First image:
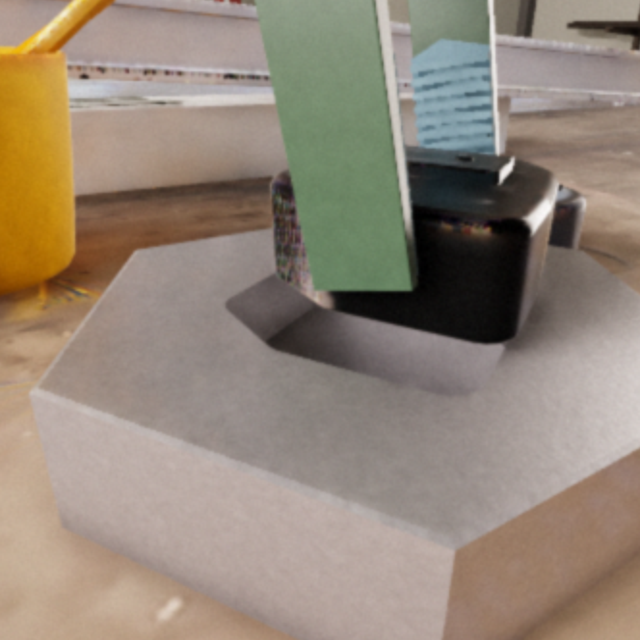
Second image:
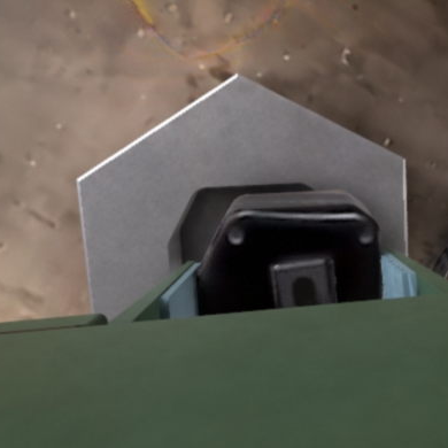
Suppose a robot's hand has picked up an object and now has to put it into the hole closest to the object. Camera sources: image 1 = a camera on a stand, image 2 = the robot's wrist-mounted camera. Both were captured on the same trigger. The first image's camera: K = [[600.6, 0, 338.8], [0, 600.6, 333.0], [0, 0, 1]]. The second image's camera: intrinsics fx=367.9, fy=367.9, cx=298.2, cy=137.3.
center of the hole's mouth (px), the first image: (380, 300)
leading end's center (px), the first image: (414, 274)
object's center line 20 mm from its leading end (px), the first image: (419, 205)
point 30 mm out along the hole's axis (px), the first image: (386, 188)
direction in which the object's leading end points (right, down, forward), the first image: [-0.01, 0.89, 0.45]
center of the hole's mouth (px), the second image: (250, 260)
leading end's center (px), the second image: (289, 265)
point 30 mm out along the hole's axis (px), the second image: (244, 293)
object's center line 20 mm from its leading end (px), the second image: (291, 286)
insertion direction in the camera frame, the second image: [-0.05, -0.09, 0.99]
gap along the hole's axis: 2.0 mm
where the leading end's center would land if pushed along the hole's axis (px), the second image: (289, 263)
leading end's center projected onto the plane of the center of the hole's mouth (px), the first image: (414, 281)

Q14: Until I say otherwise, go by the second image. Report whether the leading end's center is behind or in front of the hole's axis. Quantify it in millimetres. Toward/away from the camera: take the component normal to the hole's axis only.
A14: behind, 0.7 mm

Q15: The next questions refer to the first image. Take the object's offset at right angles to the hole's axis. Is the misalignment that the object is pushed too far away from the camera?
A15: Yes

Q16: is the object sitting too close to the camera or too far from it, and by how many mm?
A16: too far from the camera, 16.1 mm
